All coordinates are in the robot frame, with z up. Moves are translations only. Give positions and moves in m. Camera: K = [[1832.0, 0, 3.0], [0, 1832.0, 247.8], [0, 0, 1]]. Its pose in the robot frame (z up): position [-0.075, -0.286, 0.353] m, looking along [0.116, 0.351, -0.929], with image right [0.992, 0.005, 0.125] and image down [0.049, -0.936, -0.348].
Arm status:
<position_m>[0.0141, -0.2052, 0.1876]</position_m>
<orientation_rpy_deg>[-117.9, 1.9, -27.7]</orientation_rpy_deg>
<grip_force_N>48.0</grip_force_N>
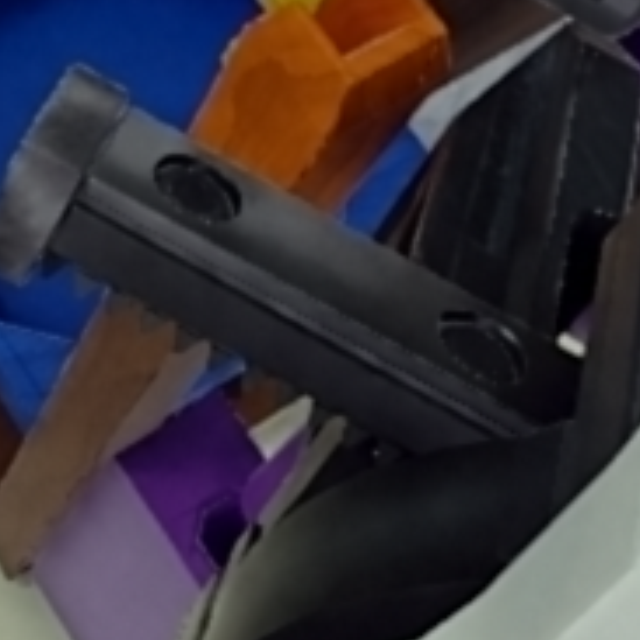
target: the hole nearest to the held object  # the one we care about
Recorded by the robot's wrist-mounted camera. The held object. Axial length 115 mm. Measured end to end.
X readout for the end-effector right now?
0.0141

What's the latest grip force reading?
48.0 N

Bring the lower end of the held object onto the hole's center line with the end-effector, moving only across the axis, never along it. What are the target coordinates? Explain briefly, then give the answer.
Now at [0.0141, -0.2052, 0.1876]
Move by [-0.0024, -0.0024, 0.0000]
x: 0.0141 - 0.0024 = 0.0117
y: -0.2052 - 0.0024 = -0.2076
z: 0.1876 + 0.0000 = 0.1876
So: [0.0117, -0.2076, 0.1876]

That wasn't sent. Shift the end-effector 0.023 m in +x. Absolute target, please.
[0.0371, -0.2052, 0.1876]
